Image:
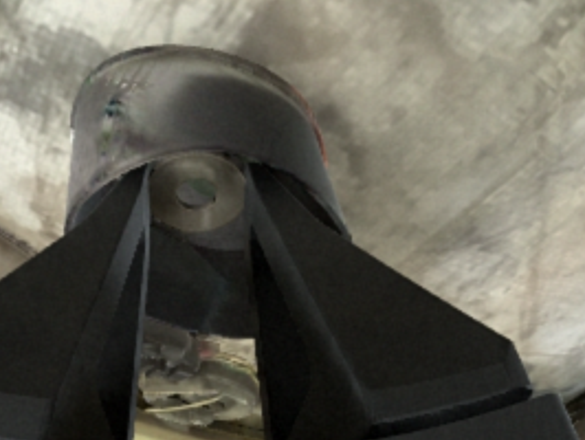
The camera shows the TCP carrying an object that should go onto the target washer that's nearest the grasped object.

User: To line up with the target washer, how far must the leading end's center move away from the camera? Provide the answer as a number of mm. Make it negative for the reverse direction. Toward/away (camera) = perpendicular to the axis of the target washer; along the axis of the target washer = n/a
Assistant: 12.0
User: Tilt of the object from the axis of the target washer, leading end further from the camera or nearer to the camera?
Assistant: further
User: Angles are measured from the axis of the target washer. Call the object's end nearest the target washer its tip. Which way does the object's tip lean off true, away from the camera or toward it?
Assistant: Away
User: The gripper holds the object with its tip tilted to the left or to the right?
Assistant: The tip is tilted to the left.
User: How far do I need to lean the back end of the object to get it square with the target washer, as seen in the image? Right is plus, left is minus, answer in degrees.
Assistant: -9°
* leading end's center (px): [196, 190]
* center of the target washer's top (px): [225, 168]
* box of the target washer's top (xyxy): [178, 132, 272, 201]
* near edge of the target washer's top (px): [232, 133]
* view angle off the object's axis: 38 degrees
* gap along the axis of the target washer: 21.4 mm
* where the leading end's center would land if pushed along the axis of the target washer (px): [208, 132]
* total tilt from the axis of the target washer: 12 degrees
